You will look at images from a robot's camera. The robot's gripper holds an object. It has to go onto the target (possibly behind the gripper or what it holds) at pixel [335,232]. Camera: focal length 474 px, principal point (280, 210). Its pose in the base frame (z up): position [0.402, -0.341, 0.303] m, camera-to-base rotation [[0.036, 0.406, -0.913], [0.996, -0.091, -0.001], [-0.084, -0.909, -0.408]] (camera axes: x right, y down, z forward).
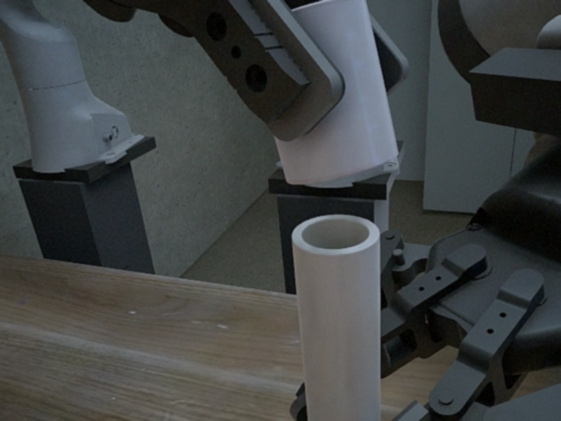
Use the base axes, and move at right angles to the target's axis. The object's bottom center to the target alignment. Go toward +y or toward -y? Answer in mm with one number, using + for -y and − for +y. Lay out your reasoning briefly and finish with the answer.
Move to the right ≈ -2.6 mm, along [0.13, 0.99, 0.00]
Move away from the viewer ≈ -4.7 mm, along [-0.99, 0.13, 0.00]
y: -2.6 × 0.99 + -4.7 × 0.13 = -3.2 mm
So: 3.2

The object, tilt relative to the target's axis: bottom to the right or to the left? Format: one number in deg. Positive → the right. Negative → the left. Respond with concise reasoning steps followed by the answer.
Bottom at (341, 168)
30 mm back along its center line: (317, 66)
If it were straight, that would be at (338, 63)
The difference has a component of 21.3 px to the left
At about 3.61 px/mm, that's 21.3 / 3.61 = 5.9 mm
Its rear end leans asin(5.9 / 30) = 11° that way, so its bottom points to the right
So: 11

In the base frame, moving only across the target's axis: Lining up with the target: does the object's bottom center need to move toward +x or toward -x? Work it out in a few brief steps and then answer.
Move to the right ≈ -2.6 mm, along [0.13, 0.99, 0.00]
Move away from the viewer ≈ -4.7 mm, along [-0.99, 0.13, 0.00]
x: -2.6 × 0.13 + -4.7 × -0.99 = 4.3 mm
So: +x

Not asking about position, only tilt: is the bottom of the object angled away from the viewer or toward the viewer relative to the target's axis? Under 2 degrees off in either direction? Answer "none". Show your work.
If it were straight, the object would be seen about 71° from end-on
It's seen about 81° from end-on
Its rear end leans 81 - 71 = 10° away from the viewer, so its bottom points toward the viewer
So: Toward

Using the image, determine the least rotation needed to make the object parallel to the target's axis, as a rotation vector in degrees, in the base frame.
[-10, 12, 0]

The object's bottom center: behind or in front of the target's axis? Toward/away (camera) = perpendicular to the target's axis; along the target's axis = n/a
Behind

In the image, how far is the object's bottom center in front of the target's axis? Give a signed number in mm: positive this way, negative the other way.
-4.7

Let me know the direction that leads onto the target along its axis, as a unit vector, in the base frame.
[0.00, 0.00, -1.00]

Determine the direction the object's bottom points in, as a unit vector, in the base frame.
[0.21, 0.17, -0.96]

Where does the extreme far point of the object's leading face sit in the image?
(342, 160)

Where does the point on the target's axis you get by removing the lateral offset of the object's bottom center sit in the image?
(332, 173)

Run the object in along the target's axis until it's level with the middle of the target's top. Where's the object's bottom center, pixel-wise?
(343, 225)
